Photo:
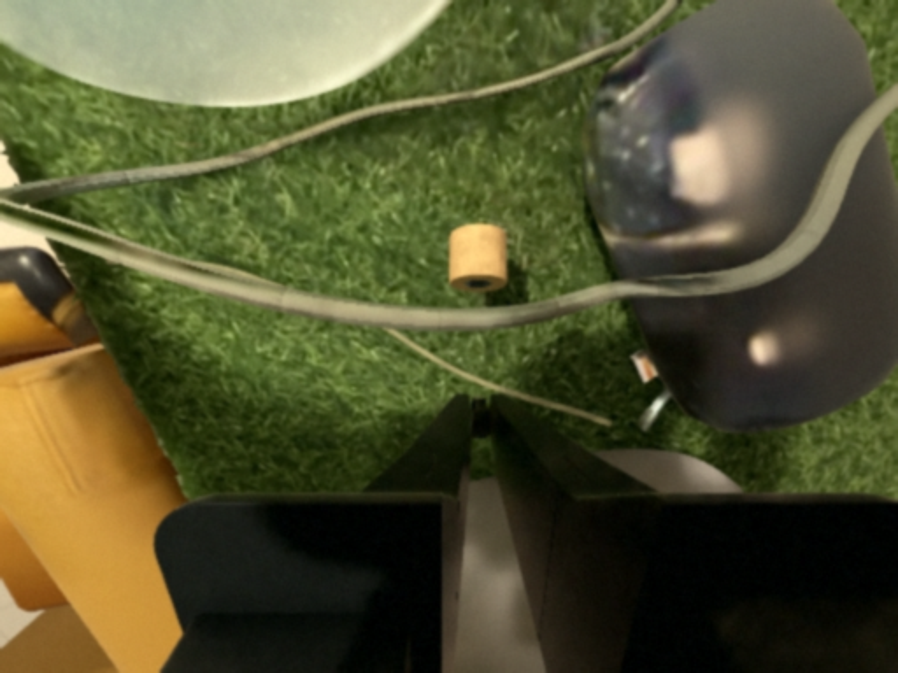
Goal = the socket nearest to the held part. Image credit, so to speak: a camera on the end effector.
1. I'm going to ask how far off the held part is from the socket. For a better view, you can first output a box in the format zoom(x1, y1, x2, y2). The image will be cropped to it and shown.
zoom(360, 230, 610, 480)
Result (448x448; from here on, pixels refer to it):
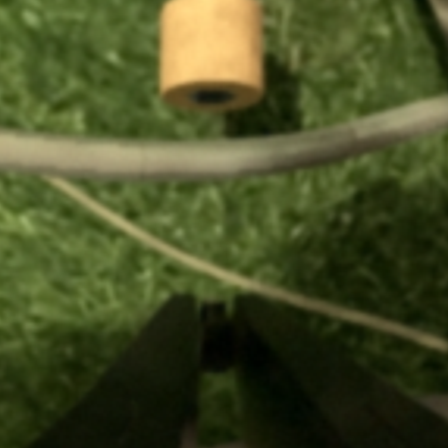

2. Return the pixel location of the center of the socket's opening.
(211, 97)

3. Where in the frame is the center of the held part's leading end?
(213, 300)

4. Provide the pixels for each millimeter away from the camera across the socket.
1.6

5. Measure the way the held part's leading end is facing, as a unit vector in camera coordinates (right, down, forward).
[0.01, -0.99, -0.12]

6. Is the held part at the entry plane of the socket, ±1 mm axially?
no

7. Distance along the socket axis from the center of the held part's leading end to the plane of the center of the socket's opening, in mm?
37.2 mm

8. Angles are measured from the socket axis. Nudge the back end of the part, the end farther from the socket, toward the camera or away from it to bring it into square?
Toward the camera

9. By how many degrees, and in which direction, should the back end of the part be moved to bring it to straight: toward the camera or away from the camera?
15°, toward the camera

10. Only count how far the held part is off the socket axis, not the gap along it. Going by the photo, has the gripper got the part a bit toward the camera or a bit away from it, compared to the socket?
A bit toward the camera, 4.2 mm.

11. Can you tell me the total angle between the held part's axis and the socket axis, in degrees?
15 deg
